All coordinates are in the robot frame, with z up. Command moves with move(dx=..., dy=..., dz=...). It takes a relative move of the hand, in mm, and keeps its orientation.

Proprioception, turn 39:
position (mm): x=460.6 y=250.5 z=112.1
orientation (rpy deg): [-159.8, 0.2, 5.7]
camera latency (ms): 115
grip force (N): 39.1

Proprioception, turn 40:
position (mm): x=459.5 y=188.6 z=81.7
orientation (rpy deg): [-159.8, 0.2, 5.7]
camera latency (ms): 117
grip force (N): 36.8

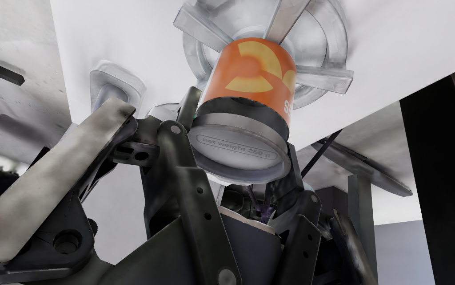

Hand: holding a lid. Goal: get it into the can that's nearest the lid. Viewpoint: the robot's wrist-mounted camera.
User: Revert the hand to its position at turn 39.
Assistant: move(dx=1.1, dy=61.9, dz=30.4)

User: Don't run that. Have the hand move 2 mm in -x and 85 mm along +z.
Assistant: move(dx=-2.0, dy=0.0, dz=85.0)

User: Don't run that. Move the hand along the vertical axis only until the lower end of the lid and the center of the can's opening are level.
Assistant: move(dx=0.0, dy=0.0, dz=-20.8)
